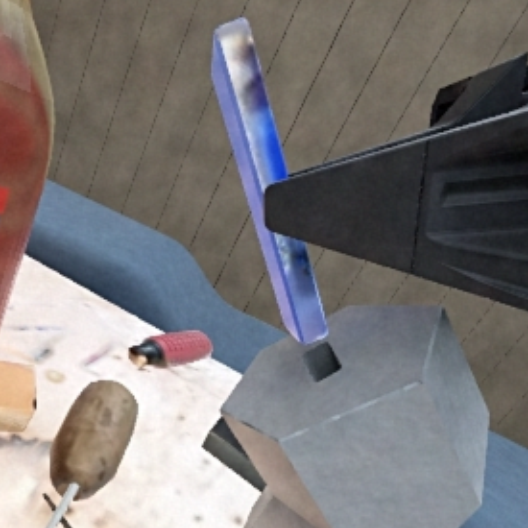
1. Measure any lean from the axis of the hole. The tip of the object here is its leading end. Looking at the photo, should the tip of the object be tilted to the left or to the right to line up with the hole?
To the right.
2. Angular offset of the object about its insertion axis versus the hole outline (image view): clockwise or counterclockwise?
counterclockwise
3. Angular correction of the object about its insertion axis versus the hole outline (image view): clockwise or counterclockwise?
clockwise
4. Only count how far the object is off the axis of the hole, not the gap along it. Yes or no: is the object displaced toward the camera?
No
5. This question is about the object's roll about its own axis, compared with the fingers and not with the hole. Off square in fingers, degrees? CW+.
-10°
